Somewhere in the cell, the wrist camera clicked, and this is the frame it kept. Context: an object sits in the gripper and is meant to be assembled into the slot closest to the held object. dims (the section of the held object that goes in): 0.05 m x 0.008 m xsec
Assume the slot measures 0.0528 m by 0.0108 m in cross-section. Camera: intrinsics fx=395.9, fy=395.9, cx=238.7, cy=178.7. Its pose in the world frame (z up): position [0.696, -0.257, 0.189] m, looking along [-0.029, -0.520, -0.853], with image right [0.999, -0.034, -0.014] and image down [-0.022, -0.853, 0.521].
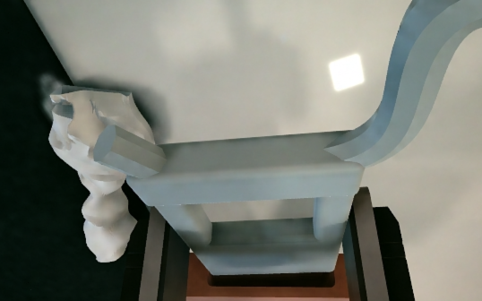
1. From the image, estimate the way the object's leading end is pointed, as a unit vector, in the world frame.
[0.11, -0.85, -0.52]
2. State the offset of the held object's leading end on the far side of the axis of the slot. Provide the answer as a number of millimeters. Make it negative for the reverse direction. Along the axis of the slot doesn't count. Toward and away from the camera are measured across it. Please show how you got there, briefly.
Leading end at [271, 264], slot at [270, 274]
Gap along the axis ≈ 5.6 mm
Pushed straight in, it lands at [270, 269]
Its miss has a component of 4.1 px farther from the camera
Scale that way ≈ 2.29 px/mm
Offset = 4.1 / 2.29 = 1.8 mm
So: +1.8
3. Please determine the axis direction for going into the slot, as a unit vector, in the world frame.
[-0.03, -0.91, -0.42]
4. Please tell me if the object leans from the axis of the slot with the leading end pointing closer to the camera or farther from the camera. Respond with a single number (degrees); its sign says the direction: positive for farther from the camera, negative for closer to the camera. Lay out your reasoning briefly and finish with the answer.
If it were straight, the object would be seen about 22° from end-on
It's seen about 15° from end-on
Its back end leans 22 - 15 = 7° closer to the camera, so its leading end points farther from the camera
So: +7
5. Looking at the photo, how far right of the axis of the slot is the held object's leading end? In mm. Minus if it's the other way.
-0.3
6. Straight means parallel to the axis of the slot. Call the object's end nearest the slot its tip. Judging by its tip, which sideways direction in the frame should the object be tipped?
Left
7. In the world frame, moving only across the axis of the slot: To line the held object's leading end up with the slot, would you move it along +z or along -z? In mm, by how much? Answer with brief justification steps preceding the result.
Move right ≈ 0.3 mm, along [0.98, -0.10, 0.16]
Move farther from the camera ≈ -1.8 mm, along [0.19, 0.41, -0.89]
z: 0.3 × 0.16 + -1.8 × -0.89 = 1.6 mm
So: +z, 1.6 mm
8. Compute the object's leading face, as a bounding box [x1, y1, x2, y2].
[211, 253, 334, 276]
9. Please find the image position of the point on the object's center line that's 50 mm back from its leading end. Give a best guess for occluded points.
[259, 220]
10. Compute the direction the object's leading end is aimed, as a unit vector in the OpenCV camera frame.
[0.14, 0.45, 0.88]
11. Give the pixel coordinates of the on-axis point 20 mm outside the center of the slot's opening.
[273, 255]
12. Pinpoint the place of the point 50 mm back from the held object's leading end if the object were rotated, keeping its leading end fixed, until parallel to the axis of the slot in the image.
[280, 202]
